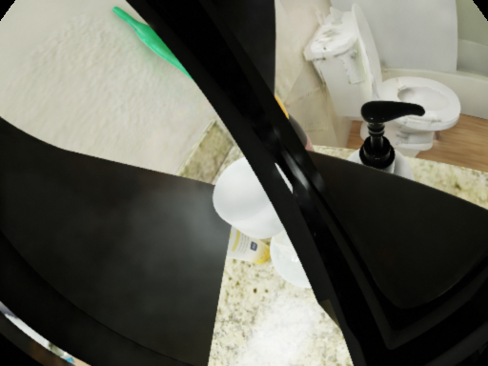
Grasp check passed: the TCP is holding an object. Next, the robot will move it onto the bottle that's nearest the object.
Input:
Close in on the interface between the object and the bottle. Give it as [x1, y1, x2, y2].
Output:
[210, 140, 350, 280]
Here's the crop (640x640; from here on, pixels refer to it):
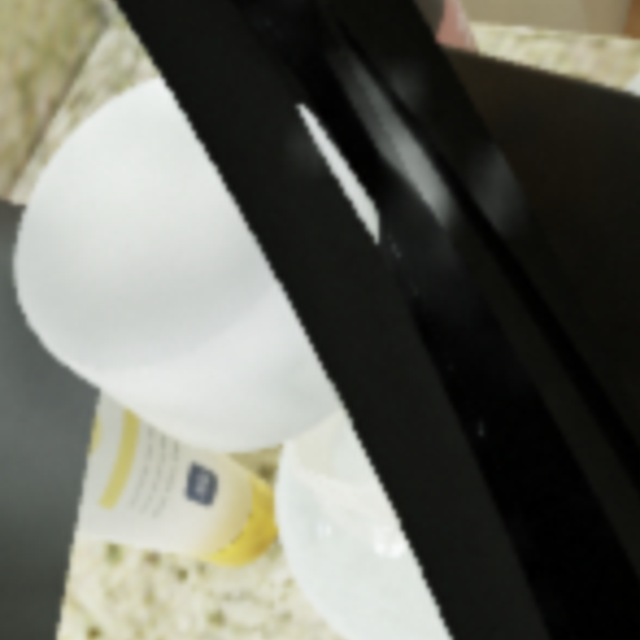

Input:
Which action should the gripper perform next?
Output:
It's lined up and straight, so guide it straight on.
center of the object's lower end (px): (253, 305)
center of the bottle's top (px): (360, 405)
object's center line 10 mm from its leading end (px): (204, 255)
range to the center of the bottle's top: 11.3 cm
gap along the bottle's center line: 31.0 mm
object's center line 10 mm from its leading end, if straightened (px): (203, 257)
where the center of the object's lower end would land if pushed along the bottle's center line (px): (363, 408)
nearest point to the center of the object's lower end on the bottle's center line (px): (249, 301)
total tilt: 1°
